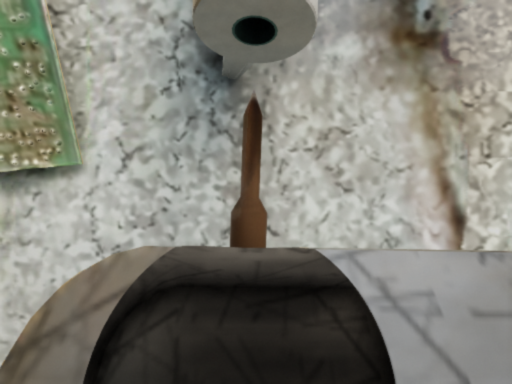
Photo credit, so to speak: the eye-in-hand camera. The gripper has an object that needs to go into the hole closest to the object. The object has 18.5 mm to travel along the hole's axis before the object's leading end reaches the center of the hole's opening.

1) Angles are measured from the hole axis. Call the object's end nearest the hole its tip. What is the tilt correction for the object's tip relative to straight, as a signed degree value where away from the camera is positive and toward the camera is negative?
+2°
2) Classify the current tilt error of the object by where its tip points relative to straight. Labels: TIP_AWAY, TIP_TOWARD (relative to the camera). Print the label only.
TIP_TOWARD
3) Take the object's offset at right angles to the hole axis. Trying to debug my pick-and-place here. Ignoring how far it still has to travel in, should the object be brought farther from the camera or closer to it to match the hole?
Farther
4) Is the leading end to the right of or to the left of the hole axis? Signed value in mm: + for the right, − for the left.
0.2
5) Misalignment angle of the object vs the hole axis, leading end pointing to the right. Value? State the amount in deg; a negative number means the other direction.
1
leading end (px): x=254, y=88
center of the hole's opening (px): x=254, y=31
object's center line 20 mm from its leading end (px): x=251, y=166
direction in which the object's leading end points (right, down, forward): [0.04, -1.00, -0.03]
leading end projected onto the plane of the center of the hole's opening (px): x=256, y=16
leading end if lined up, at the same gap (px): x=252, y=97
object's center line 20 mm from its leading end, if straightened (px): x=251, y=166
